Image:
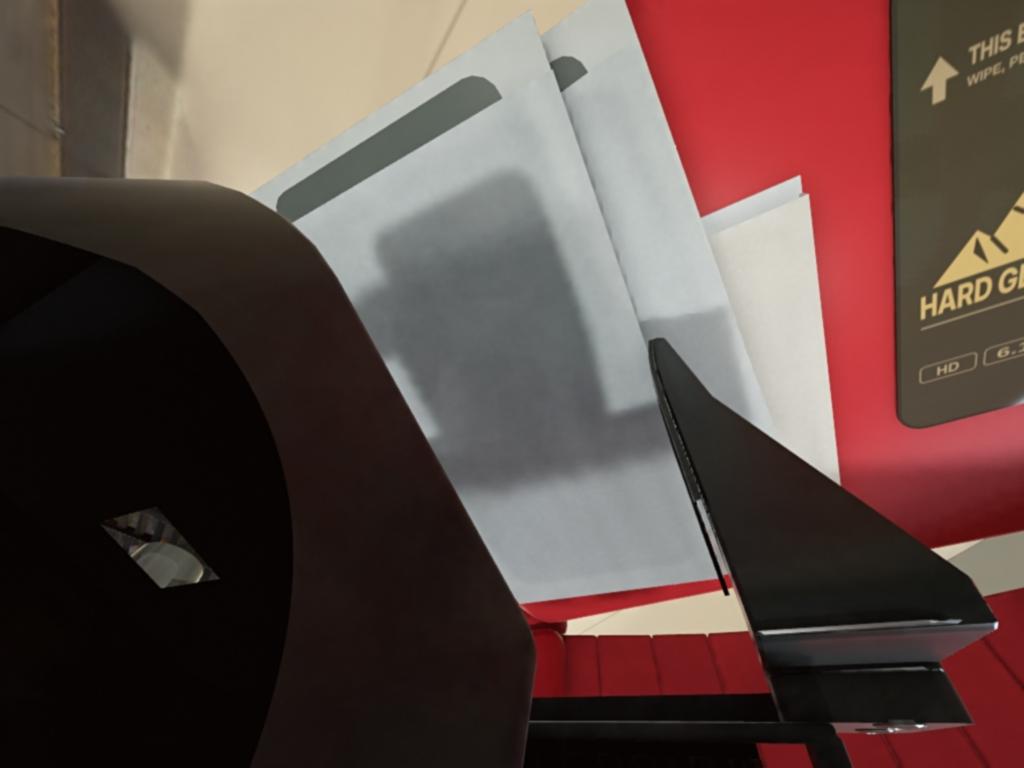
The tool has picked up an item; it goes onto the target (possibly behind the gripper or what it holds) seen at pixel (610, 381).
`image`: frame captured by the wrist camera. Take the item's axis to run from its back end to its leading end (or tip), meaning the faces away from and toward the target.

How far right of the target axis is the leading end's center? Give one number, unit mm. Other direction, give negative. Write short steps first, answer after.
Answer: Leading end at (524, 426), target at (610, 381)
Gap along the axis ≈ 19.0 mm
Pushed straight on, it lands at (526, 394)
Its miss has a component of 84.9 px left
Scale that way ≈ 2.92 px/mm
Offset = 84.9 / 2.92 = 29.1 mm
Final answer: -29.1
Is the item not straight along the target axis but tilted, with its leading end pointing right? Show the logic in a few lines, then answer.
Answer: Leading end at (524, 426)
10 mm back along its center line: (520, 448)
If it were straight, that would be at (522, 447)
The difference has a component of 2.4 px left
At about 3.4 px/mm, that's 2.4 / 3.4 = 0.7 mm
Its back end leans asin(0.7 / 10) = 4° that way, so its leading end points right
Final answer: yes
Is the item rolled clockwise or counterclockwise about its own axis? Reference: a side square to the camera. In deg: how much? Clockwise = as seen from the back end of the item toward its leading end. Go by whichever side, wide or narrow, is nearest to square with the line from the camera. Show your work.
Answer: Across its leading end, its midline runs from (415, 458) to (659, 388)
Square to the camera, that would run from (394, 403) to (657, 451)
So it's rolled about 32° counterclockwise
Final answer: 32 degrees counterclockwise
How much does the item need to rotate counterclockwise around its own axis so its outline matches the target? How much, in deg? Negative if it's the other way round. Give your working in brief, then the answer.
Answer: Across its leading end, its midline runs from (415, 458) to (659, 388)
Matched to the target, that would run from (422, 467) to (653, 375)
So it's rolled about 6° clockwise
Final answer: 6
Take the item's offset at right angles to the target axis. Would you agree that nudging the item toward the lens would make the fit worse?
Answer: No
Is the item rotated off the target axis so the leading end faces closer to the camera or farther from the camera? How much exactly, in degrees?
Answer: 1 degree closer
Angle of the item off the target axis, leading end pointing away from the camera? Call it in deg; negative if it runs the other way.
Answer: -1
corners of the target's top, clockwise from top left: (345, 216), (621, 5), (804, 502), (605, 562)
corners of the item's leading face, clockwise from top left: (230, 207), (530, 9), (723, 575), (521, 601)
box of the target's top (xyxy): [345, 5, 804, 562]
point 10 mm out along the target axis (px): (614, 397)
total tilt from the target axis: 4 degrees
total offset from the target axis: 29.2 mm
